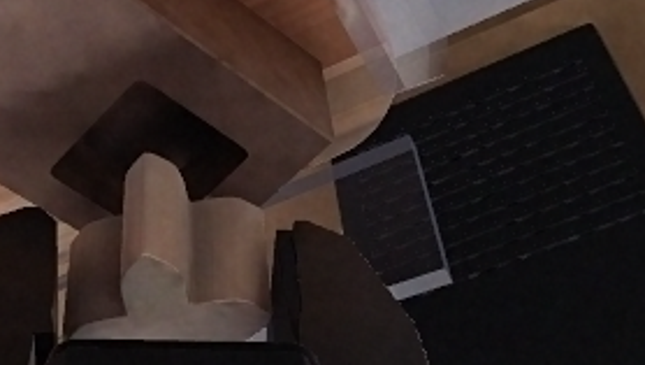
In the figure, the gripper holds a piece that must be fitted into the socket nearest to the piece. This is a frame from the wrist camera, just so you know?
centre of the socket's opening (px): (148, 163)
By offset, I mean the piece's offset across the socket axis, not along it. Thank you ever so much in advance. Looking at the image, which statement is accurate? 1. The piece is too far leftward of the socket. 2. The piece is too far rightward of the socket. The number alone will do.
2
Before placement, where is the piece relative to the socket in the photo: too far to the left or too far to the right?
It's too far to the right.
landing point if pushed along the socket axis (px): (166, 189)
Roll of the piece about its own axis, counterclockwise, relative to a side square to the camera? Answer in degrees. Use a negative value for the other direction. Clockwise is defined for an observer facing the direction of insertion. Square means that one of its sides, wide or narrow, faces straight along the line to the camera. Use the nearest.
-32.5
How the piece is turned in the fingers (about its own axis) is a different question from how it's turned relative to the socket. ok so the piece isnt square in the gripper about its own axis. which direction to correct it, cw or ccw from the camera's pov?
ccw
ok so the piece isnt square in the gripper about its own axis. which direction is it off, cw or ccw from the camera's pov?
cw
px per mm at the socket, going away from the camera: 4.6
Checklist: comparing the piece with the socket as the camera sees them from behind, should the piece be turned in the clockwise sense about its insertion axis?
Yes
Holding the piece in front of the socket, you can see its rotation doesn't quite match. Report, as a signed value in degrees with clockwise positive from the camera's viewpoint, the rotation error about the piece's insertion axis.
-6.6 degrees
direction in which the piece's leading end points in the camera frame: [-0.02, -0.63, 0.78]
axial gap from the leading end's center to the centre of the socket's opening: 10.6 mm
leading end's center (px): (165, 228)
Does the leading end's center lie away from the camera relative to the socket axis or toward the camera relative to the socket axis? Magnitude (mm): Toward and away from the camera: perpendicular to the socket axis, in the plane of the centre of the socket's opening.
5.7 mm away
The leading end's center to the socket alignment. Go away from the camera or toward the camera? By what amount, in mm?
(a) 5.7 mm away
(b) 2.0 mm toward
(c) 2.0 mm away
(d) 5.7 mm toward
d
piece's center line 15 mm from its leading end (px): (165, 290)
